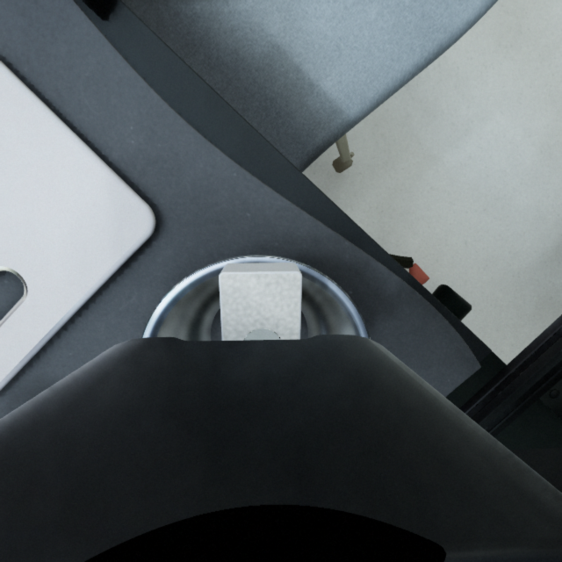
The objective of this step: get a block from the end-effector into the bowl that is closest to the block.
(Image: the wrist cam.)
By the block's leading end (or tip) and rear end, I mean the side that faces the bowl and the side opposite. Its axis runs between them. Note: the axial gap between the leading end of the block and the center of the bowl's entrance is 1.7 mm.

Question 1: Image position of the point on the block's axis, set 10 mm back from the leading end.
(261, 336)
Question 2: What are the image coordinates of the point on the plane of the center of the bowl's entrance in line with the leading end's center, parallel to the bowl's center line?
(261, 326)
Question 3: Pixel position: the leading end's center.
(261, 328)
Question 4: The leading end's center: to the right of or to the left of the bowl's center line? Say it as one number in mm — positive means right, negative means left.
0.9
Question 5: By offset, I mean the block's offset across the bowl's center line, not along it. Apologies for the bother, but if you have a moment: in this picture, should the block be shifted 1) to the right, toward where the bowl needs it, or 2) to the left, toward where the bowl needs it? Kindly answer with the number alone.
2
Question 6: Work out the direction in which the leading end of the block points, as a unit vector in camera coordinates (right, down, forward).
[-0.06, -0.26, 0.97]
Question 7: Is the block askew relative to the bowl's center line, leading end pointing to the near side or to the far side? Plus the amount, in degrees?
Near side, 1°
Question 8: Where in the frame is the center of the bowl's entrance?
(258, 371)
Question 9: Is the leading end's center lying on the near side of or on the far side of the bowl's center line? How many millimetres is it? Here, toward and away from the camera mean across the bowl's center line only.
Near side, 26.6 mm
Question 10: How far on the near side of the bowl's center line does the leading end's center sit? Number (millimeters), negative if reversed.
26.6
